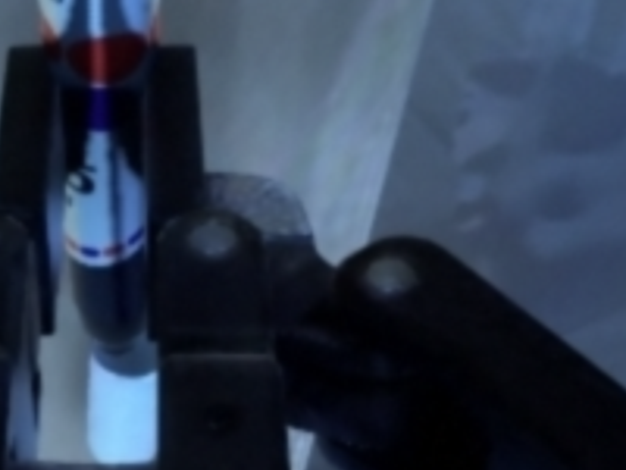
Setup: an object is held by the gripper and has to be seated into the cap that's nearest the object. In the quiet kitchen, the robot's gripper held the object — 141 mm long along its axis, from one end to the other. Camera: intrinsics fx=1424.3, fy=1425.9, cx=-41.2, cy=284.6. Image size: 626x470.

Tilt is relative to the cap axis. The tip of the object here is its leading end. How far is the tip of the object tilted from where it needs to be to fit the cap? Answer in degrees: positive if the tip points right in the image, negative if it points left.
+3.2°

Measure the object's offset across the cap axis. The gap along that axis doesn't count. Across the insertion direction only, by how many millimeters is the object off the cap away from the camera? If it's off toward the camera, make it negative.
-2.8 mm

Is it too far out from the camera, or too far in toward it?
Too far in toward the camera, 2.8 mm.

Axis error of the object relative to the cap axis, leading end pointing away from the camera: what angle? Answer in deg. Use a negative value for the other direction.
+14.0

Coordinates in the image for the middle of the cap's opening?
(130, 348)

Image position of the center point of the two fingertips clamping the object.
(104, 103)

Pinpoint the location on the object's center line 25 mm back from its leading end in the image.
(113, 280)

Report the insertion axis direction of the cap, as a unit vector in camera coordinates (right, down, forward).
[0.03, 0.71, 0.71]

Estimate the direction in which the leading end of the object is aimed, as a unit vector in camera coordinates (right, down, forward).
[0.12, 0.52, 0.85]

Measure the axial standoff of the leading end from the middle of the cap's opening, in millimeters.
1.7

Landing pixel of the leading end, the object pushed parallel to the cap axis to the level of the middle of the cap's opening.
(116, 358)
